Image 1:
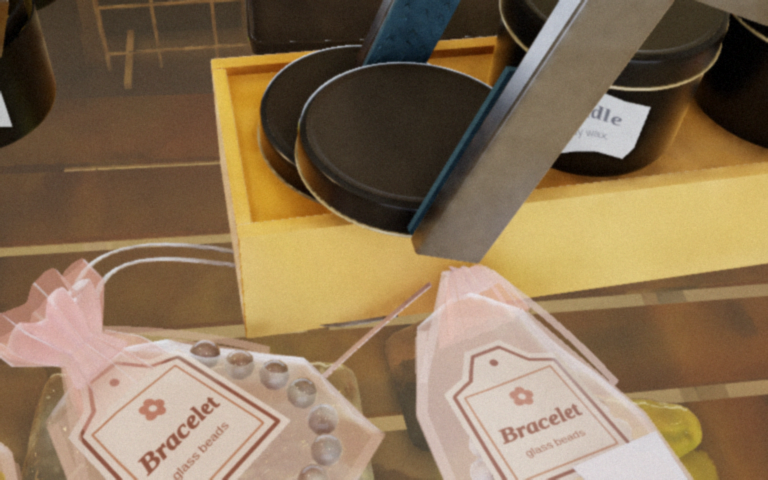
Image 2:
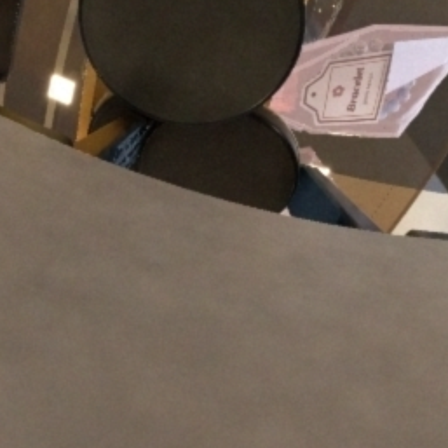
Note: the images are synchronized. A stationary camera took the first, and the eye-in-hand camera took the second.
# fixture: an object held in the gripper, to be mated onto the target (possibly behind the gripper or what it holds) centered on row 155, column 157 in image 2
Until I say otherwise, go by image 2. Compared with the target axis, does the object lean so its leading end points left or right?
right
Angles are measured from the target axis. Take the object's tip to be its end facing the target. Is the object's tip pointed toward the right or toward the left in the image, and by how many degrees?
Toward the right, 4.1°
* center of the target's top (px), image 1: x=365, y=109
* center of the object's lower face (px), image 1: x=411, y=155
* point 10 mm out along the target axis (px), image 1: x=367, y=84
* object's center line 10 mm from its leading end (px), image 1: x=415, y=128
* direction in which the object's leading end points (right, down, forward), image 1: [-0.07, 0.69, 0.72]
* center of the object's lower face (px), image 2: x=219, y=162
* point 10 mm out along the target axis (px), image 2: x=153, y=169
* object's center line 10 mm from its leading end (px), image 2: x=216, y=176
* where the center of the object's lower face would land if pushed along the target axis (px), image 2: x=219, y=157
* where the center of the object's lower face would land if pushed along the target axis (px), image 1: x=410, y=165
